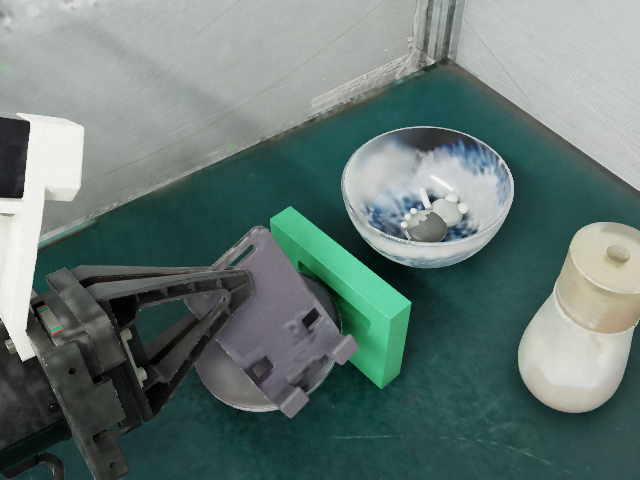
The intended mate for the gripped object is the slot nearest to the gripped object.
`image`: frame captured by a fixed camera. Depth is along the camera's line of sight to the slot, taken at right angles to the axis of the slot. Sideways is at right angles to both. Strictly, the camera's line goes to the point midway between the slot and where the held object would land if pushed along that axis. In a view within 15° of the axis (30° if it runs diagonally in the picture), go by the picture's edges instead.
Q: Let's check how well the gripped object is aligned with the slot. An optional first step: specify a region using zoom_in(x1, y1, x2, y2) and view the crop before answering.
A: zoom_in(200, 170, 480, 450)
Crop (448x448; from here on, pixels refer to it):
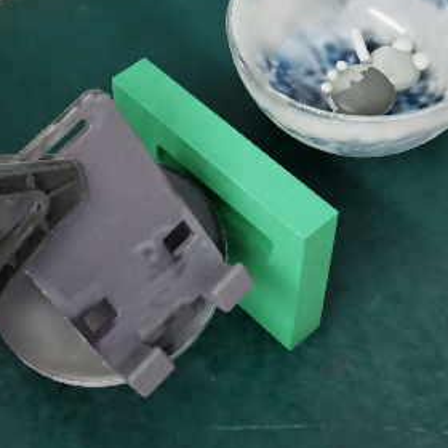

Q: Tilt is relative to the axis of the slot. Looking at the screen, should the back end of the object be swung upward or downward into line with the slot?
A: upward

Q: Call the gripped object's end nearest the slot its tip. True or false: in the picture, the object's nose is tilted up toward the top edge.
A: True

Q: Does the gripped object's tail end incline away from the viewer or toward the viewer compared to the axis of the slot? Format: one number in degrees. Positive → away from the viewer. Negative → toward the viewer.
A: 12

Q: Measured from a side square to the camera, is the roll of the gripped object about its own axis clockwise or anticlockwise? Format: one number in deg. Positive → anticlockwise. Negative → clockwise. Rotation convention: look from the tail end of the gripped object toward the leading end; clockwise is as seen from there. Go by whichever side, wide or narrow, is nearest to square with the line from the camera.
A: 26

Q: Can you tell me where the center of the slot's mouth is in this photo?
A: (212, 198)

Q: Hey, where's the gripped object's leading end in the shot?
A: (192, 183)

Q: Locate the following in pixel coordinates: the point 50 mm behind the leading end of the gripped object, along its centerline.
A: (95, 279)

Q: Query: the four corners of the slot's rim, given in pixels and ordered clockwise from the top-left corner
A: (156, 143), (273, 241), (271, 257), (157, 159)

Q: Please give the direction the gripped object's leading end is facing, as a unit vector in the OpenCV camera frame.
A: [0.69, -0.67, 0.27]

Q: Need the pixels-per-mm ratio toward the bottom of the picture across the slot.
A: 2.7

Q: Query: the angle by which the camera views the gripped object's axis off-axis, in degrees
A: 77°

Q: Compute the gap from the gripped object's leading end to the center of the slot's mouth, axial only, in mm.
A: 3 mm

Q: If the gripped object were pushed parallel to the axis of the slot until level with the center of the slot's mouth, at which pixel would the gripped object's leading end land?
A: (199, 178)
